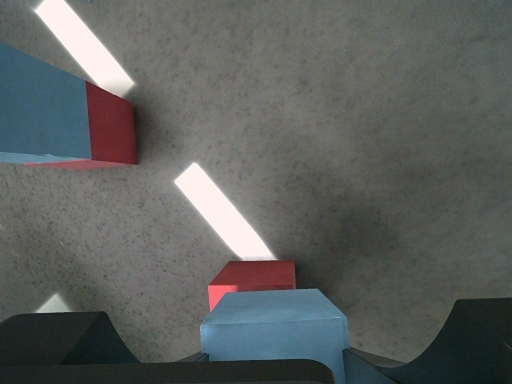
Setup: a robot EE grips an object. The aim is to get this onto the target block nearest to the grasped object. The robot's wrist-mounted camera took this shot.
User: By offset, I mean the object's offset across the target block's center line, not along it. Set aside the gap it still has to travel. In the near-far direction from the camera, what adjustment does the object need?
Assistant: Move it farther from the camera.
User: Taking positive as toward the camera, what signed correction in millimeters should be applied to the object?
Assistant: -4.3 mm
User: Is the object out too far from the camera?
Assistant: No
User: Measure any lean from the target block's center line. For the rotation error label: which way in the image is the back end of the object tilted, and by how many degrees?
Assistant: Right, 4°
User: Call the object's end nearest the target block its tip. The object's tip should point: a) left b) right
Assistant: b
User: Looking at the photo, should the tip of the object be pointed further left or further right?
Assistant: It should be pointed further right.
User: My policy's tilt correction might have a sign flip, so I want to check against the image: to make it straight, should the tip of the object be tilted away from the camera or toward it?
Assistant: The tip should be tilted toward the camera.
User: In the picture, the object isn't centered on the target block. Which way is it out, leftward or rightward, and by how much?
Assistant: Rightward, 15.4 mm
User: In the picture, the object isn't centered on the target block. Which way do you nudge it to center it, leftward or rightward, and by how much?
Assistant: Leftward, 15.4 mm
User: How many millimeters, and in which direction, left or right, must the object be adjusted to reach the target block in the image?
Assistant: 15.4 mm, left
